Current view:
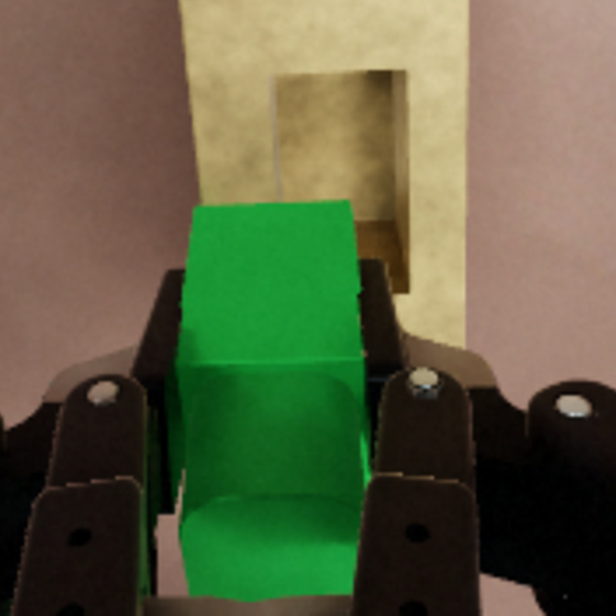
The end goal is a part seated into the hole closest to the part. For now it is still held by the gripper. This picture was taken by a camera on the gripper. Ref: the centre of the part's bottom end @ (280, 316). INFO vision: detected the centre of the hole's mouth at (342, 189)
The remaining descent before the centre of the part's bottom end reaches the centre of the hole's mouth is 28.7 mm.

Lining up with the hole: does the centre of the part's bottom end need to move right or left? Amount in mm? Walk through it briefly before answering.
Leading end at (280, 316), hole at (342, 189)
Gap along the axis ≈ 28.7 mm
Pushed straight in, it lands at (281, 230)
Its miss has a component of 63.5 px left
Scale that way ≈ 4.08 px/mm
Offset = 63.5 / 4.08 = 15.6 mm
=> Right, 15.6 mm

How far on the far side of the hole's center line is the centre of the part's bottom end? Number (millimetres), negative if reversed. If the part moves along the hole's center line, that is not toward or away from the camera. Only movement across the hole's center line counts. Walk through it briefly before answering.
Leading end at (280, 316), hole at (342, 189)
Gap along the axis ≈ 28.7 mm
Pushed straight in, it lands at (281, 230)
Its miss has a component of 37.8 px to the far side
Scale that way ≈ 3.45 px/mm
Offset = 37.8 / 3.45 = 11.0 mm
=> 11.0

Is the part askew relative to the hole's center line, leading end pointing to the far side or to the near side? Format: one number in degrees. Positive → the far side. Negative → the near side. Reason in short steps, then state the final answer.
If it were straight, the part would be seen about 43° from end-on
It's seen about 48° from end-on
Its tail end leans 48 - 43 = 5° to the far side, so its leading end points to the near side
=> -5

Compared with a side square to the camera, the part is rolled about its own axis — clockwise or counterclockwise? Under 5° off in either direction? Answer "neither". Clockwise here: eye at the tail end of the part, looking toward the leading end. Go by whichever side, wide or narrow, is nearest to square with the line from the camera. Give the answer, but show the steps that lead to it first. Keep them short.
Across its leading end, its midline runs from (208, 319) to (354, 314)
Square to the camera, that would run from (207, 316) to (354, 317)
So it's rolled about 3° counterclockwise
=> neither

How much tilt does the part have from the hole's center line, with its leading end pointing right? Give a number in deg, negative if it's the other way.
0

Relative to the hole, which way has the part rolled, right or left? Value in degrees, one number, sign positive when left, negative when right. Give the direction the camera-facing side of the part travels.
0

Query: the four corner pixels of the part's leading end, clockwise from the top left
(193, 204), (351, 198), (356, 414), (220, 418)

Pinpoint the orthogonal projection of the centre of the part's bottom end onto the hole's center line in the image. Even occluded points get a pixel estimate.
(352, 272)

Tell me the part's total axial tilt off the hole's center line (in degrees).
5°
